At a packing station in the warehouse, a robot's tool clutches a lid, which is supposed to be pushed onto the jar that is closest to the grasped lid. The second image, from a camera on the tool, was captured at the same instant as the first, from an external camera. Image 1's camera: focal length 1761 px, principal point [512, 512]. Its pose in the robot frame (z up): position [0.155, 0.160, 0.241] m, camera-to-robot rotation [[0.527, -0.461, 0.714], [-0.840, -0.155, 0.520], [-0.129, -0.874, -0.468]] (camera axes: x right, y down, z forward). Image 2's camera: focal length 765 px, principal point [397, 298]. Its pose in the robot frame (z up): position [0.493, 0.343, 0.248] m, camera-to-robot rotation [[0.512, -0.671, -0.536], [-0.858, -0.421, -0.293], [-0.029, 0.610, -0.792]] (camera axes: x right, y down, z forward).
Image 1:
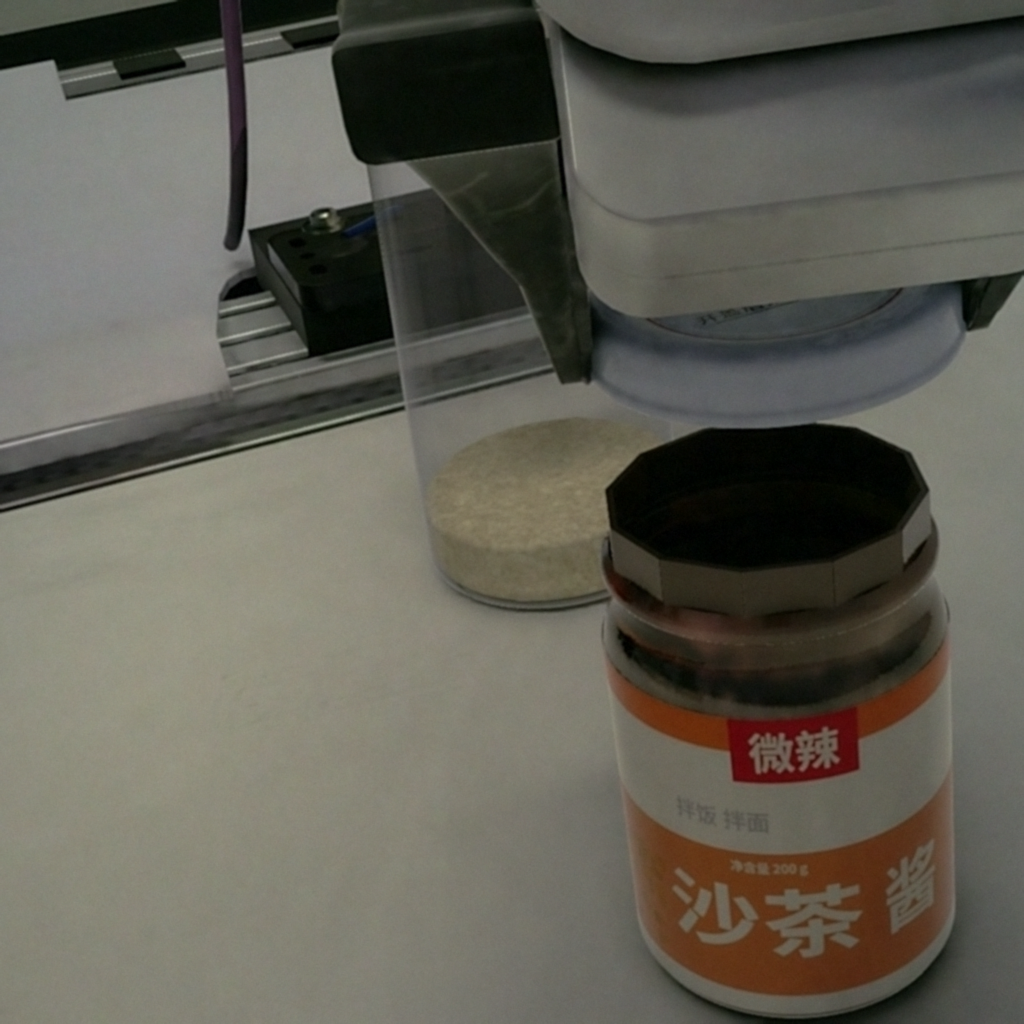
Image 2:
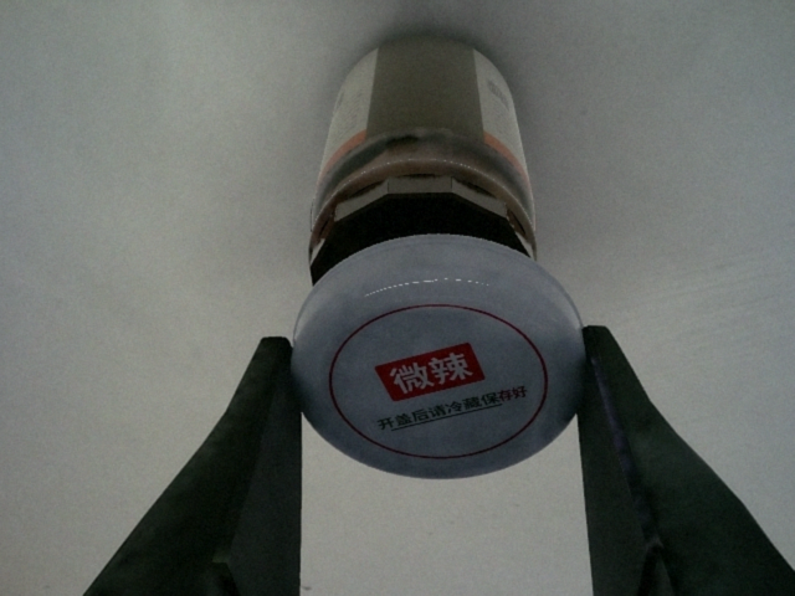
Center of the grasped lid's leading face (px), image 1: [772, 341]
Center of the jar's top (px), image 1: [763, 489]
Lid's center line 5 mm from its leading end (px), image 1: [770, 314]
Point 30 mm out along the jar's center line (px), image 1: [751, 328]
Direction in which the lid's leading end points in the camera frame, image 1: [0.14, 0.86, 0.49]
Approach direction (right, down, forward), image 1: [0.13, 0.87, 0.47]
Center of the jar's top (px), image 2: [422, 289]
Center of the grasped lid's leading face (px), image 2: [437, 352]
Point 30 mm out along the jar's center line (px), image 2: [421, 372]
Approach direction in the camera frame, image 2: [0.03, -0.61, 0.79]
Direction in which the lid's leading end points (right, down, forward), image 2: [0.04, -0.63, 0.78]
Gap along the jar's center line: 26 mm
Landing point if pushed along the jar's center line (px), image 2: [436, 281]
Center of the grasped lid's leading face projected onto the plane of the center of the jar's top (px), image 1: [781, 480]
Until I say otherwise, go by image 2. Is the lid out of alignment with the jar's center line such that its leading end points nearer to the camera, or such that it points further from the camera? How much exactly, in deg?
1° nearer
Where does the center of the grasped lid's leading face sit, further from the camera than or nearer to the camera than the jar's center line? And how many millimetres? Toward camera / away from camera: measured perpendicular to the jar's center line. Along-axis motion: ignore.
3 mm nearer
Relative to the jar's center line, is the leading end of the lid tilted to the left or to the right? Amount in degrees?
1° right
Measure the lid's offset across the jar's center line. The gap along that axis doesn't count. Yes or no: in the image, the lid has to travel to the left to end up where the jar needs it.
Yes
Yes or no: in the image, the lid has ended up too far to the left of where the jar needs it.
No
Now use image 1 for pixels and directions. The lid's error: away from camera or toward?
Away from the camera.
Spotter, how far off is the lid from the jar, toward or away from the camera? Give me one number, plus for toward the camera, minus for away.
-3 mm
